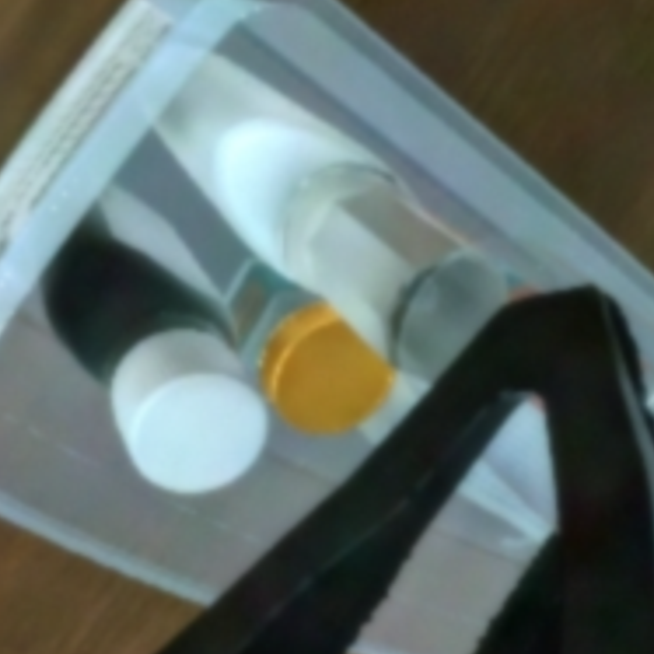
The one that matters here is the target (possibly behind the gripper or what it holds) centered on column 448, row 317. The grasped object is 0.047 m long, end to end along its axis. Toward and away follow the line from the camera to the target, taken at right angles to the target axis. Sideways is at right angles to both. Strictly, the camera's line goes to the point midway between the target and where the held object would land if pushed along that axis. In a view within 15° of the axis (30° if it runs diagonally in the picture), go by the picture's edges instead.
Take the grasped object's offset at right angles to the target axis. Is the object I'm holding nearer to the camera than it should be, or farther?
It's nearer than it should be.

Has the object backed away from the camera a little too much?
No

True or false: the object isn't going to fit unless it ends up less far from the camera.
False

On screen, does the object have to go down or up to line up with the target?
Down
